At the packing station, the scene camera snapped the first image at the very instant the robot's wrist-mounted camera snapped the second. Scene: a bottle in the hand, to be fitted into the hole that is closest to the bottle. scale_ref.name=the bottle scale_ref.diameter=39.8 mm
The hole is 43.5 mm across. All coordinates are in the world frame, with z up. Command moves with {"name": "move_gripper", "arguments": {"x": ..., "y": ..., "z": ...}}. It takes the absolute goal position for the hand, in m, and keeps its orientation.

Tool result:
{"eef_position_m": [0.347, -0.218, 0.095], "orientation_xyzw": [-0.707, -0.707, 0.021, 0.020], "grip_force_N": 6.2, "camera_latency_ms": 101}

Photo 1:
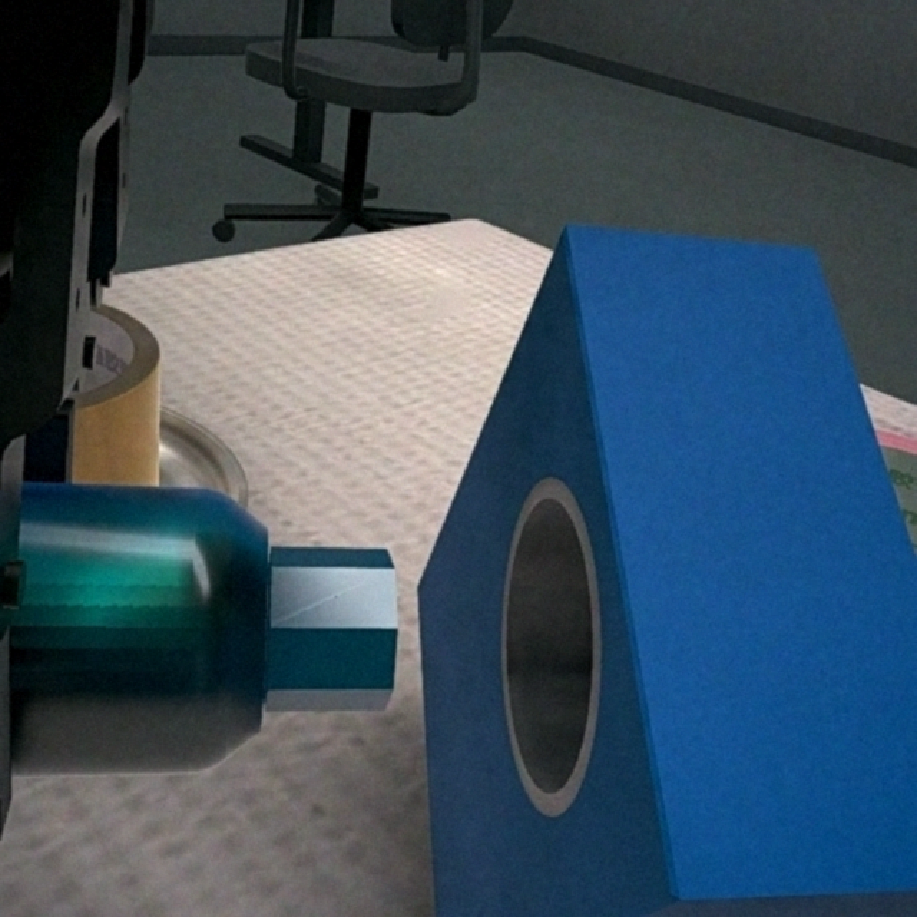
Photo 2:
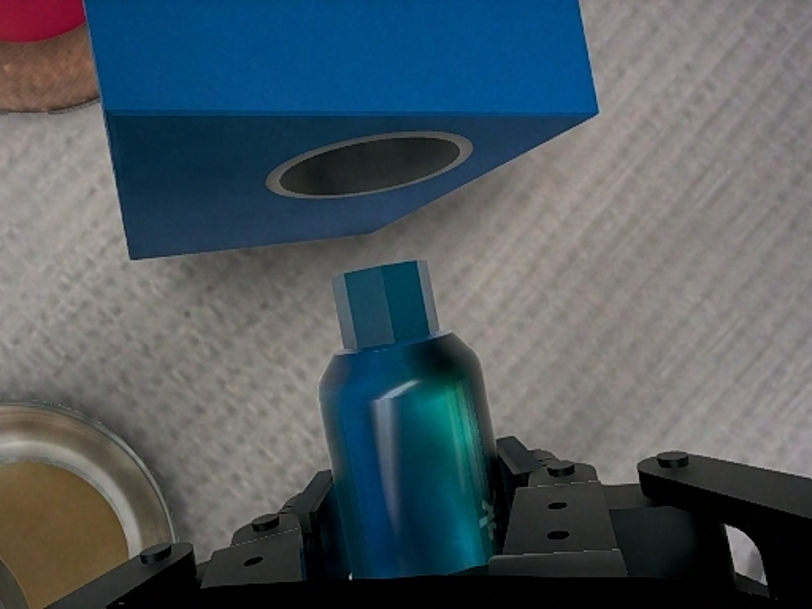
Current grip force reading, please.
6.2 N
